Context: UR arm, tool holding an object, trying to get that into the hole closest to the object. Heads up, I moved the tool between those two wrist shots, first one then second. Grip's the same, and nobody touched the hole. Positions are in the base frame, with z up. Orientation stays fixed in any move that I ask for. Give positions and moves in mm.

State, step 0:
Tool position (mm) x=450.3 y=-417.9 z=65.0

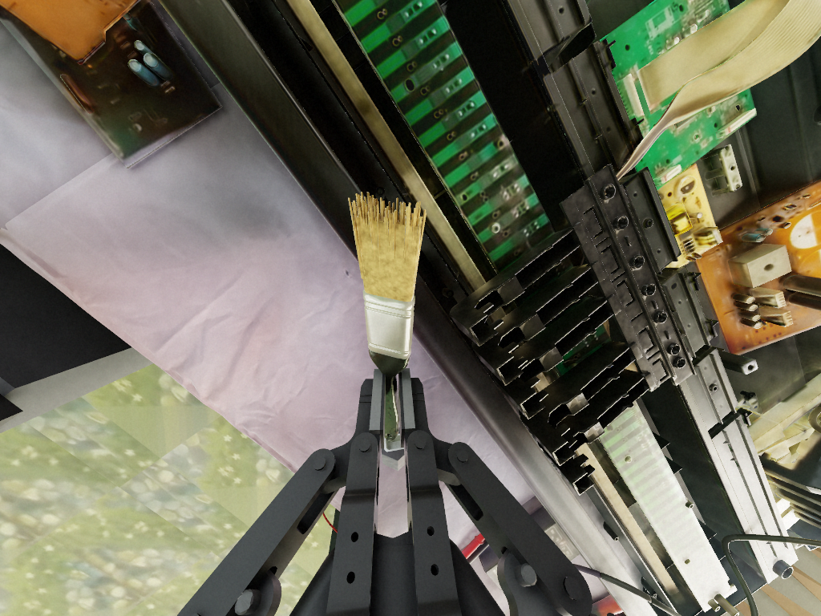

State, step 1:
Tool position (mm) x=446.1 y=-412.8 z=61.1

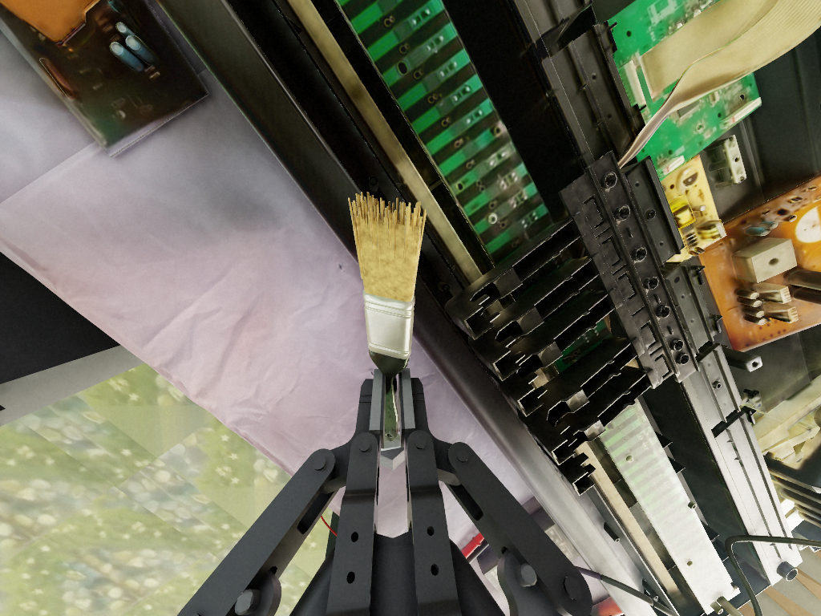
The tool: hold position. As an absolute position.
x=446.1 y=-412.8 z=61.1
